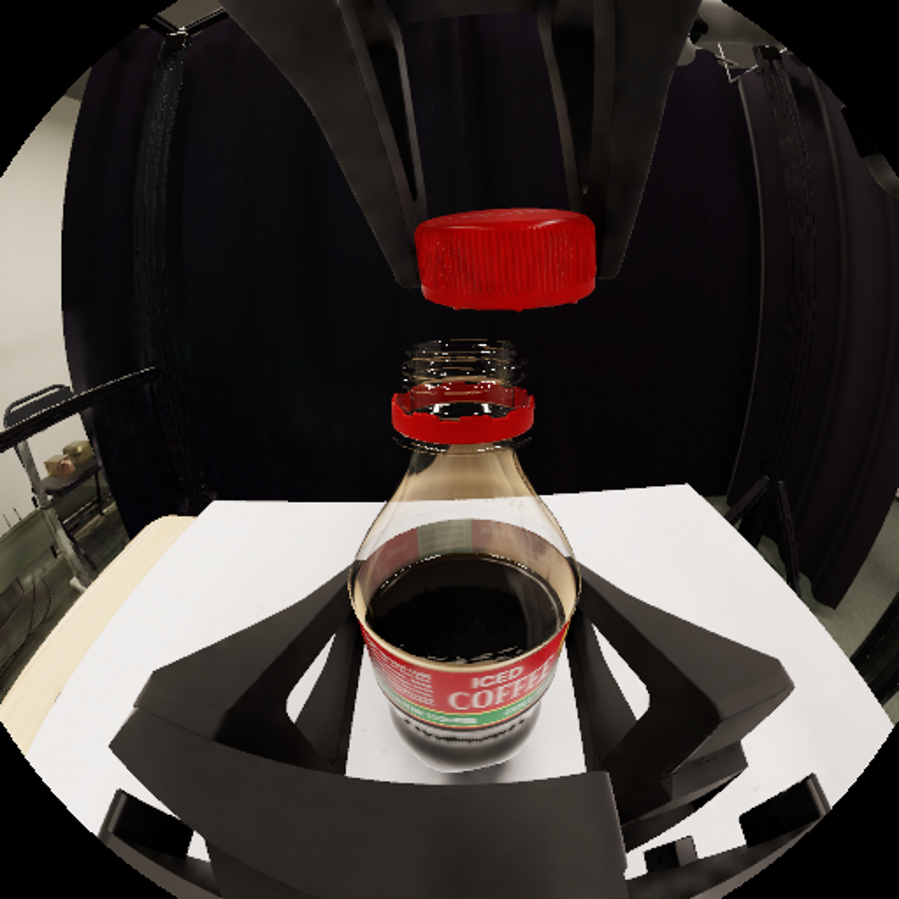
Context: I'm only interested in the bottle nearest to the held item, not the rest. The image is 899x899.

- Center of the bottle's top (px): (461, 344)
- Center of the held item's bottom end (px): (508, 284)
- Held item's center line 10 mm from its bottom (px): (504, 228)
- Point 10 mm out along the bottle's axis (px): (460, 295)
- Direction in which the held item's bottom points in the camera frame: [0.13, 0.74, 0.66]
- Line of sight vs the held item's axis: 74 degrees
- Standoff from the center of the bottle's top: 12 mm
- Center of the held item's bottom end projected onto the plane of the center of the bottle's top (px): (508, 349)
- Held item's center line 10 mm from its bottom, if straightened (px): (507, 229)

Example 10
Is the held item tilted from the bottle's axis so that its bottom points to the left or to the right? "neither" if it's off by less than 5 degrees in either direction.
neither

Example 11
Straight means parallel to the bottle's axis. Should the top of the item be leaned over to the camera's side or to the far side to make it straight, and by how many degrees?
To the far side, 18 degrees.

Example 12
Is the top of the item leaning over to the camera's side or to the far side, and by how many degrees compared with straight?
To the camera's side, 18 degrees.

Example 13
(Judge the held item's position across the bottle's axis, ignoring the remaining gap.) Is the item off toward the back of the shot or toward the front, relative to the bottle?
Toward the front

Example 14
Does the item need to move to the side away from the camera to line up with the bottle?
Yes
